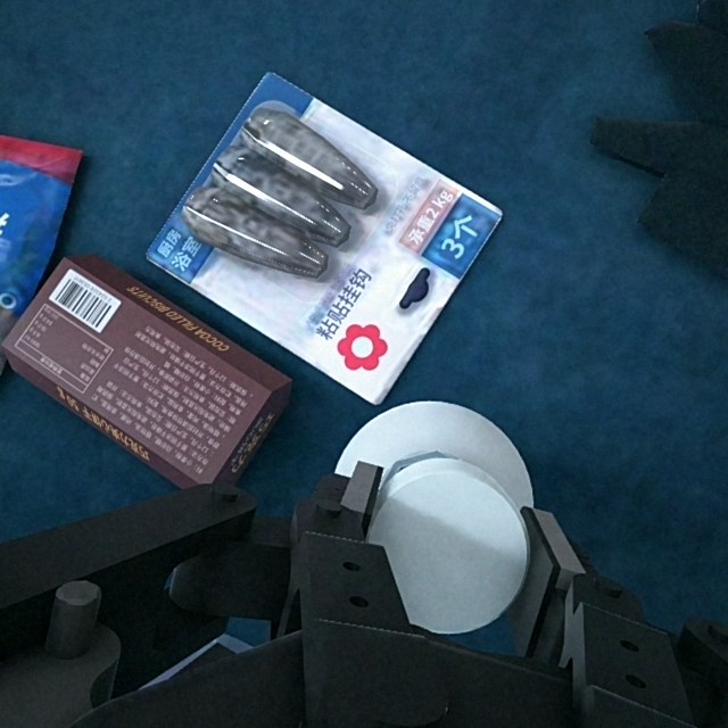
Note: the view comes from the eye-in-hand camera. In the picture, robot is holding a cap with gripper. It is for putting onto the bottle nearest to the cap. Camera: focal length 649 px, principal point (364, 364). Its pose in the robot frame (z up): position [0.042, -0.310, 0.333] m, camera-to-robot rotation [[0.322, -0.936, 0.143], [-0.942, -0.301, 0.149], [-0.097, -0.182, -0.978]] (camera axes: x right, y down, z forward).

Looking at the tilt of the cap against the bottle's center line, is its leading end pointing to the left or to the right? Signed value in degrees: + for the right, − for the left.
-1.5
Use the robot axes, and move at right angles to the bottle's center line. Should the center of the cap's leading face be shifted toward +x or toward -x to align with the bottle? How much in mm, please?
+x, 4 mm
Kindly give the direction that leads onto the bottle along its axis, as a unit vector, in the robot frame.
[0.00, 0.00, -1.00]
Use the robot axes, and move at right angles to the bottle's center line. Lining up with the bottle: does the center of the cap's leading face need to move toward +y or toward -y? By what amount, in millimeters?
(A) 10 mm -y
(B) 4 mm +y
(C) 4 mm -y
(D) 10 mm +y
B
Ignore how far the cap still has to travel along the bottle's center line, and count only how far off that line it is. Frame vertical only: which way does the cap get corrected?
Toward the top
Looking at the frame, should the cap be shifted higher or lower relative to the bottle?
Higher
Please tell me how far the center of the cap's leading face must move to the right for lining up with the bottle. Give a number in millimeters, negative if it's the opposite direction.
-3
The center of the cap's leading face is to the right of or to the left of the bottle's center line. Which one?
right
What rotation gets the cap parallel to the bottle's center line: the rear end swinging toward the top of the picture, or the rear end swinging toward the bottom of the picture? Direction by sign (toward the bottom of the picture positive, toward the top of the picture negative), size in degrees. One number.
-8.9
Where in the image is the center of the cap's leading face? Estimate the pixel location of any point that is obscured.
(442, 532)
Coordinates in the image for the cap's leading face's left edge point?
(368, 532)
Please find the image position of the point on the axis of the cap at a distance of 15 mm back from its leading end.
(446, 548)
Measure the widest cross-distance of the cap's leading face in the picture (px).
151 px
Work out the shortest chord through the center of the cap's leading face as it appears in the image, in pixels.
147 px
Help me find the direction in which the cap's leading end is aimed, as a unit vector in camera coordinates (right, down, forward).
[0.07, 0.03, 1.00]
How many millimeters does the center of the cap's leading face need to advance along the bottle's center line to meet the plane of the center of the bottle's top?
Unclear when looking along the axis: probably 7 to 26 mm. A look from the side would settle it.
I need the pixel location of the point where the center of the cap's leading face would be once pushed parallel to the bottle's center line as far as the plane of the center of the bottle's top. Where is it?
(441, 528)
